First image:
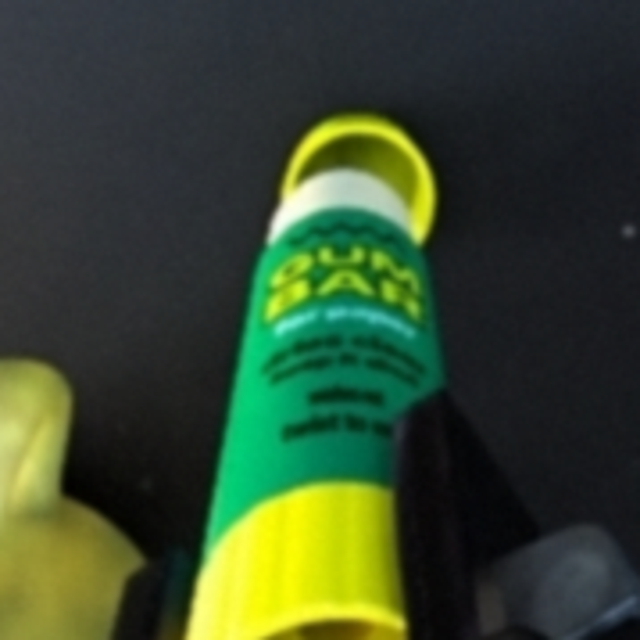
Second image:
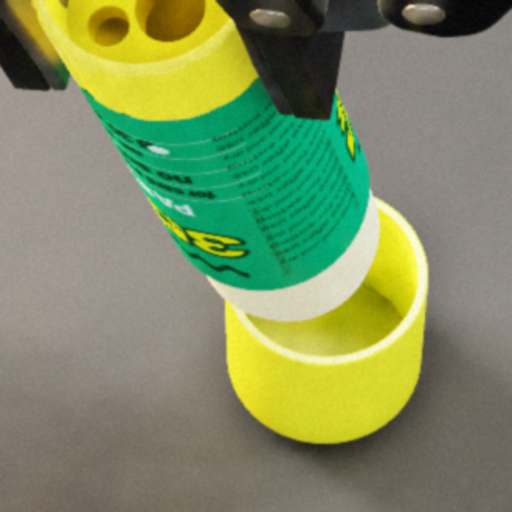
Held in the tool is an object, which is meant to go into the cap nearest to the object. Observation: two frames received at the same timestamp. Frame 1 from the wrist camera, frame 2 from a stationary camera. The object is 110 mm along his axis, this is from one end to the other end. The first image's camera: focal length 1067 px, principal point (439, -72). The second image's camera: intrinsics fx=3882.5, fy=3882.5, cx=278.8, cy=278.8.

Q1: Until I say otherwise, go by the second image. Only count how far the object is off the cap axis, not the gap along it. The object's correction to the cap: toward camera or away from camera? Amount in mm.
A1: Away from camera, 0.8 mm.

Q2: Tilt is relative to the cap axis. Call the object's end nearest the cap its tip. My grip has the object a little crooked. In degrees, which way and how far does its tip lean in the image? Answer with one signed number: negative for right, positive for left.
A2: -9°

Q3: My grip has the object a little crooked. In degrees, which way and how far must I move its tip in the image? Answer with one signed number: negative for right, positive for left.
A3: 9°

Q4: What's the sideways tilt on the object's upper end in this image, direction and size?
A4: Left, 9°

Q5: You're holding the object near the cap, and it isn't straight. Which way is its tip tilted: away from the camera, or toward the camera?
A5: away

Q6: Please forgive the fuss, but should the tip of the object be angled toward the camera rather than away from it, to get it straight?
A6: Yes

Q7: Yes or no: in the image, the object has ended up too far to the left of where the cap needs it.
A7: Yes

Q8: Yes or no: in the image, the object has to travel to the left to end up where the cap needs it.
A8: No

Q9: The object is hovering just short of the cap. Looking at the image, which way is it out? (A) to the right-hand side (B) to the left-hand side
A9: B
